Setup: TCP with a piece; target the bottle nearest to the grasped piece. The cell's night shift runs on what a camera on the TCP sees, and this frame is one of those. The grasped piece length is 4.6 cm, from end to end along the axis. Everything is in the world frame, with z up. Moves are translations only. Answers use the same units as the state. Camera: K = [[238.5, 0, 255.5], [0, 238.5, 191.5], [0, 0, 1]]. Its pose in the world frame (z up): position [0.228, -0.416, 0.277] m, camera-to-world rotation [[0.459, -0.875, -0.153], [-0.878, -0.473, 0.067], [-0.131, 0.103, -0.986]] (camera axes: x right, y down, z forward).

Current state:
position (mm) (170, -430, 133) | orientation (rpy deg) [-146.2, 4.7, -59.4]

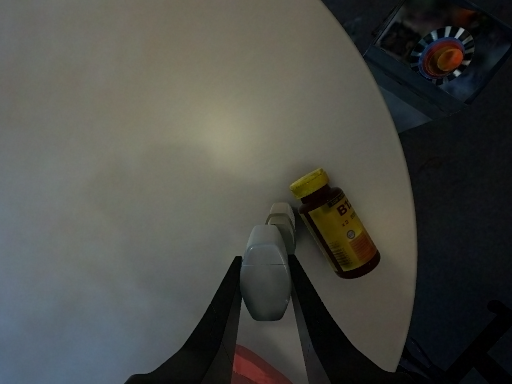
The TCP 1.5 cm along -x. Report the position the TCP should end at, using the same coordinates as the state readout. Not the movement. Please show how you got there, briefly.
Now at (170, -430, 133)
Move by (-15, 0, 0)
x: 170 - 15 = 155
y: -430 + 0 = -430
z: 133 + 0 = 133
Answer: (155, -430, 133)

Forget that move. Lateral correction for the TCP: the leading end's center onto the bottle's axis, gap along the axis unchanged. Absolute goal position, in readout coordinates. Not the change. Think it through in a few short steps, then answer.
Now at (170, -430, 133)
Move by (6, -7, 0)
x: 170 + 6 = 176
y: -430 - 7 = -437
z: 133 + 0 = 133
Answer: (176, -437, 133)
